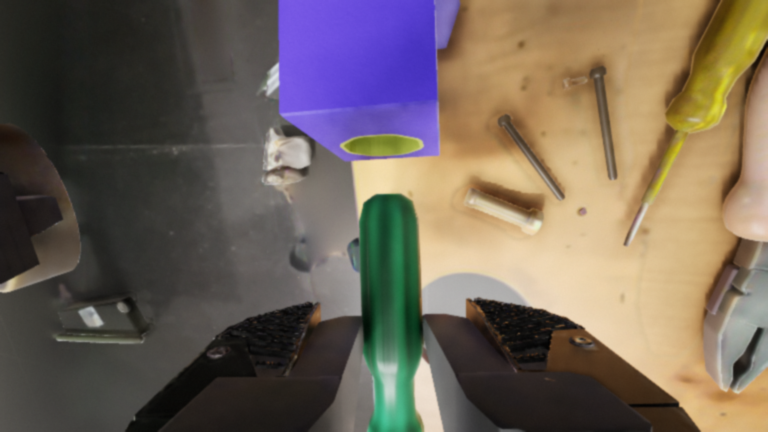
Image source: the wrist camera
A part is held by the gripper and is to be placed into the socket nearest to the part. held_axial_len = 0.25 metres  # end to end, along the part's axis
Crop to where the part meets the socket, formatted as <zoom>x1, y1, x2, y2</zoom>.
<zoom>160, 50, 540, 430</zoom>
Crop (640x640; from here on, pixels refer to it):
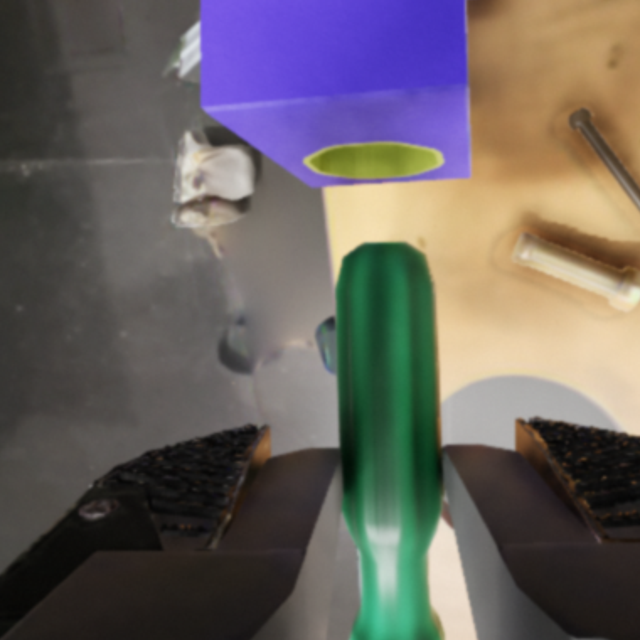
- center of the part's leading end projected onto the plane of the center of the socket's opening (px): (382, 170)
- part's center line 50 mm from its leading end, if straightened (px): (389, 466)
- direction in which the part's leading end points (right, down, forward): [-0.03, -1.00, -0.08]
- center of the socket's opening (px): (374, 162)
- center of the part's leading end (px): (384, 242)

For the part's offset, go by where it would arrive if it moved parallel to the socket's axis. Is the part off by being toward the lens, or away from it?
Away from the lens, 7 mm.

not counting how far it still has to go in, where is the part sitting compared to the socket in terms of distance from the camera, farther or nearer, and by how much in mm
farther, 7 mm
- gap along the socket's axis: 16 mm

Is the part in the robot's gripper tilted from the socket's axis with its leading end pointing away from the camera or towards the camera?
towards

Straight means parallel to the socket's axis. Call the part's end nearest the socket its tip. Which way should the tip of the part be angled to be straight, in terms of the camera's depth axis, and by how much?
Away from the camera, 7.7°
